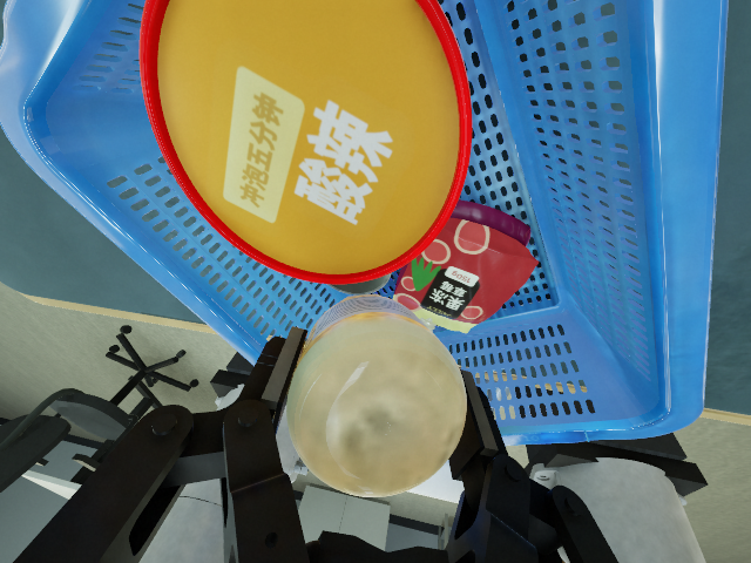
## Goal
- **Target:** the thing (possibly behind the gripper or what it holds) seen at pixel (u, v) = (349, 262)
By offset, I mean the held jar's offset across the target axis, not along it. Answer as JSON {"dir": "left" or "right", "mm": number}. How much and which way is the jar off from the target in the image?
{"dir": "right", "mm": 30.5}

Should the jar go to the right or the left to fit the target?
It should go to the left.

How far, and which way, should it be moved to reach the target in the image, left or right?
30.5 mm left

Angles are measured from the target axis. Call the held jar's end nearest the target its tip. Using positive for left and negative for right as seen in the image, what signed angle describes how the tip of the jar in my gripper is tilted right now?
6°

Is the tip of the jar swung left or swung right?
It's swung left.

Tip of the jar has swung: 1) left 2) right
1

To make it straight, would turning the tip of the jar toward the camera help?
Yes
